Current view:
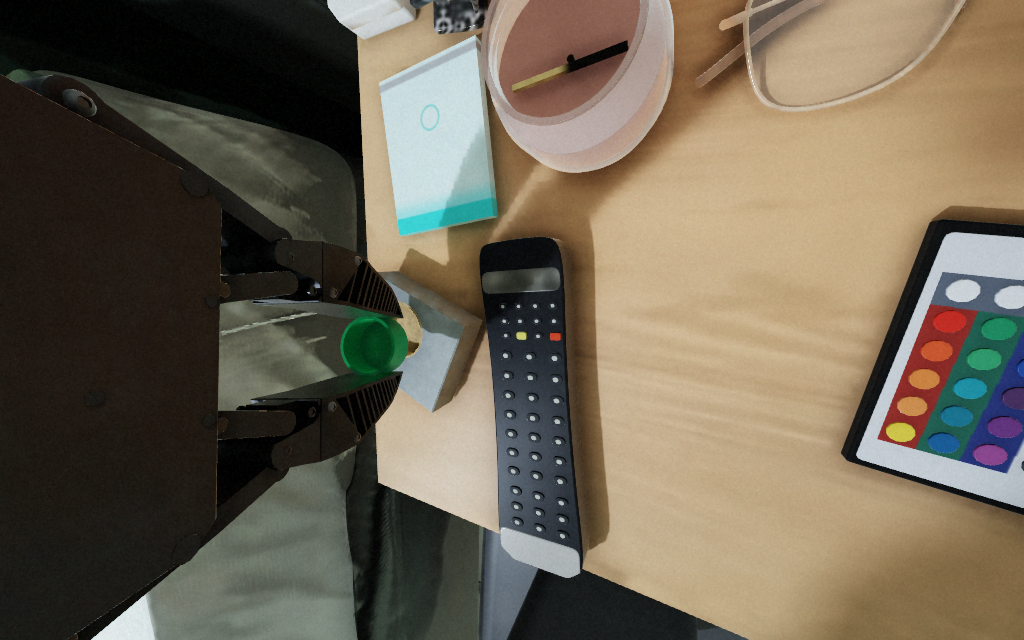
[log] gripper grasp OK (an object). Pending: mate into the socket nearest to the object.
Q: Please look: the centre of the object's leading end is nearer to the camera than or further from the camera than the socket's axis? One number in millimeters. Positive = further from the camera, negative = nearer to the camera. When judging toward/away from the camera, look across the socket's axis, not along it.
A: -7

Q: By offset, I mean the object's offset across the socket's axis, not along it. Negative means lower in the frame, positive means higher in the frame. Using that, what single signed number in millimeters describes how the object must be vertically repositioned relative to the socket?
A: +6 mm

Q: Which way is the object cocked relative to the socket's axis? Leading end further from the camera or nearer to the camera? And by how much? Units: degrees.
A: 17° further

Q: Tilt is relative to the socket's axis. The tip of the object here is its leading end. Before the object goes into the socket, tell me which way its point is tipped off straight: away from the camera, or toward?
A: Away

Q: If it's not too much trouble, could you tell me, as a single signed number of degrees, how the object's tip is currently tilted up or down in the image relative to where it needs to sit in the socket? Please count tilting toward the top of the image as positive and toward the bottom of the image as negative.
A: -8°
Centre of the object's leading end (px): (383, 345)
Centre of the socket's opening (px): (399, 330)
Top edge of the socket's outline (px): (392, 304)
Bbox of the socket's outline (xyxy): [380, 303, 420, 355]
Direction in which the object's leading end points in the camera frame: [0.19, 0.04, 0.98]
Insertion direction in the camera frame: [0.43, -0.15, 0.89]
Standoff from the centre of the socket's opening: 21 mm
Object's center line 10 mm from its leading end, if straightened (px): (369, 349)
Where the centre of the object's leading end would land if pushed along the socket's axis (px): (410, 337)
